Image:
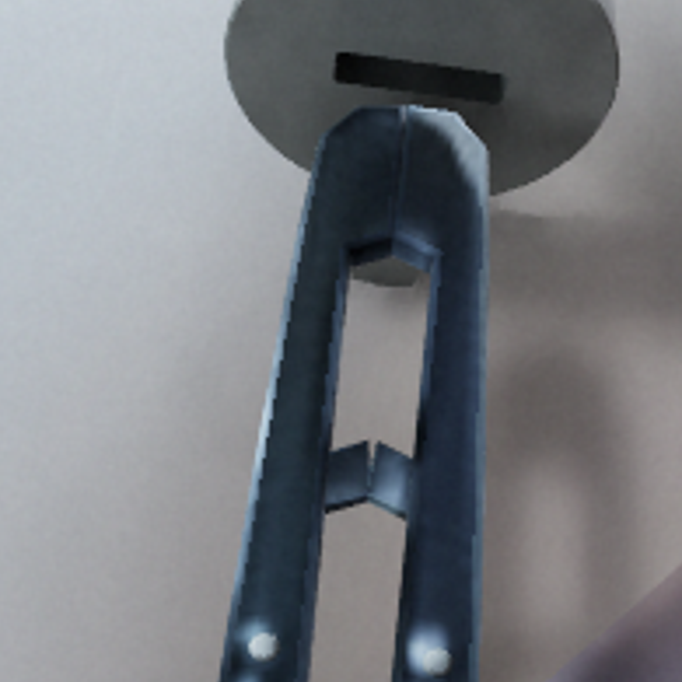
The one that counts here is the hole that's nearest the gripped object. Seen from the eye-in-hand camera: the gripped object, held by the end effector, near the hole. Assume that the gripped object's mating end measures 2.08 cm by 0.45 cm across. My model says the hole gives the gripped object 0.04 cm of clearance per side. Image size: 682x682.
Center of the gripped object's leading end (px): (406, 115)
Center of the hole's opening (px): (420, 78)
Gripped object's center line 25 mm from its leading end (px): (390, 278)
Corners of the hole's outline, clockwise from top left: (335, 50), (510, 75), (502, 105), (331, 81)
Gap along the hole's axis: 3.9 mm
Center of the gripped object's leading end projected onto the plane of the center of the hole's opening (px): (408, 93)
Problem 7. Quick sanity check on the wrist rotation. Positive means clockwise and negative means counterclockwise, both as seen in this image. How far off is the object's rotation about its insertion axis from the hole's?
-5°
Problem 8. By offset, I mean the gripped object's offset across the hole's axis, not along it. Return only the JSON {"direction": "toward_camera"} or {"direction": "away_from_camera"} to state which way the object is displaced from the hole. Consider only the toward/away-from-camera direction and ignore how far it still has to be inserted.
{"direction": "away_from_camera"}
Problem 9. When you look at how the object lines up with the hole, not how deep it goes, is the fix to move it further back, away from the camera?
No
